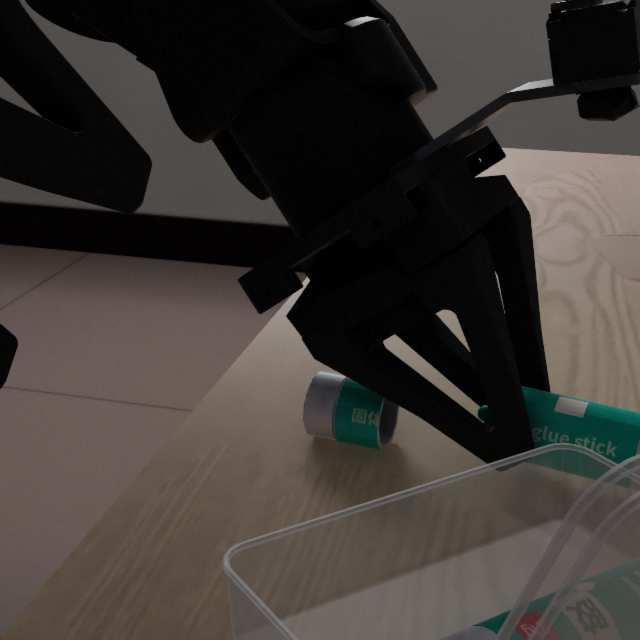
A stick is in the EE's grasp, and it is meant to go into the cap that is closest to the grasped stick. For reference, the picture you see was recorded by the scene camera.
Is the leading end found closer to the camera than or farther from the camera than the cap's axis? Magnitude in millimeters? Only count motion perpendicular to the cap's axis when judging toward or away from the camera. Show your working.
Leading end at [477, 411], cap at [388, 416]
Gap along the axis ≈ 31.8 mm
Pushed straight in, it lands at [390, 396]
Its miss has a component of 1.4 px closer to the camera
Scale that way ≈ 0.77 px/mm
Offset = 1.4 / 0.77 = 1.8 mm
Answer: 1.8 mm closer

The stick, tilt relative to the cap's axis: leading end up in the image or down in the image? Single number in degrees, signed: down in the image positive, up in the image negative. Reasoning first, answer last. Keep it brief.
Leading end at [477, 411]
50 mm back along its center line: [623, 446]
If it were straight, that would be at [625, 438]
The difference has a component of 8.1 px down in the image
At about 3.02 px/mm, that's 8.1 / 3.02 = 2.7 mm
Its back end leans asin(2.7 / 50) = 3° that way, so its leading end points up in the image
Answer: -3

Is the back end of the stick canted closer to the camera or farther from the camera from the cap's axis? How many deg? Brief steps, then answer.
If it were straight, the stick would be seen about 79° from end-on
It's seen about 78° from end-on
Its back end leans 79 - 78 = 1° closer to the camera, so its leading end points farther from the camera
Answer: 1 deg closer

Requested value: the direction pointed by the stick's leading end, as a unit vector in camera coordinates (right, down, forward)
[-0.91, -0.19, 0.36]

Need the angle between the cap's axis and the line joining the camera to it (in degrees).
74
